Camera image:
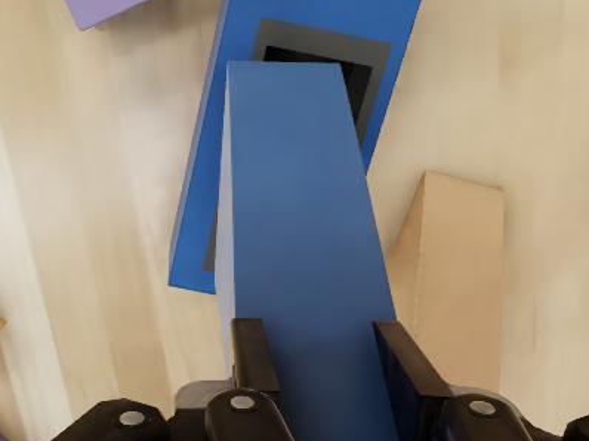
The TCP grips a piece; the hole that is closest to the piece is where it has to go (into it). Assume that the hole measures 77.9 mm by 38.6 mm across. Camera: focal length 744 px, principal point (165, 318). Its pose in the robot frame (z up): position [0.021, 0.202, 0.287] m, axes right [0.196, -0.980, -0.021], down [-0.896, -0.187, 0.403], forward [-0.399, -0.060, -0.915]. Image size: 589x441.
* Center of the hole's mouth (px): (291, 164)
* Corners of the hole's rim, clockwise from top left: (266, 44), (373, 67), (312, 270), (217, 251)
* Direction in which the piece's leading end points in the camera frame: [0.02, -0.38, 0.92]
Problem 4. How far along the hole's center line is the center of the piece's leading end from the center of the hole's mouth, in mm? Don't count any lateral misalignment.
Can't tell exactly when looking along the axis: probably 0 to 29 mm. A look from the side would settle it.
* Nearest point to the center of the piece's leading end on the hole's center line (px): (300, 179)
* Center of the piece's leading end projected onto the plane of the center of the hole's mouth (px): (265, 162)
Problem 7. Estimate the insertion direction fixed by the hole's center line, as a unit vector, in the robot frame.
[0.00, 0.00, -1.00]
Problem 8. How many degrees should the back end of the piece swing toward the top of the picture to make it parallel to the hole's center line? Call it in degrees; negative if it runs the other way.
-1.2
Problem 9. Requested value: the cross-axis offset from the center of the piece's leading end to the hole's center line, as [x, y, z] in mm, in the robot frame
[1.4, -9.4, 0.0]
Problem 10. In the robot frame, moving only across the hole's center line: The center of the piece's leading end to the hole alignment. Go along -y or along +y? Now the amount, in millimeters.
9.4 mm -y
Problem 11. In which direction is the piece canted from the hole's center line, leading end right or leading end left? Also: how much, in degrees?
0.0°
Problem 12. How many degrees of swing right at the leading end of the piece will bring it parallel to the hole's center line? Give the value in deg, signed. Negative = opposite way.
0.0
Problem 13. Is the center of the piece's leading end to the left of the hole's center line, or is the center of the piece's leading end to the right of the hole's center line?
Left
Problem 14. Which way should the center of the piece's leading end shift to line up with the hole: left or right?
Right
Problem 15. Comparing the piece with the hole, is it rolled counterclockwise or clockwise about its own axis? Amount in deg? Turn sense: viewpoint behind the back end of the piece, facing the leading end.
9.5° counterclockwise
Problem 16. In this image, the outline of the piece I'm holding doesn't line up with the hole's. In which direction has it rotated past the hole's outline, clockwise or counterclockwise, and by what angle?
Counterclockwise, 9.5°.
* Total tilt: 1.2°
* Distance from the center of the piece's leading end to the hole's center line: 9.5 mm
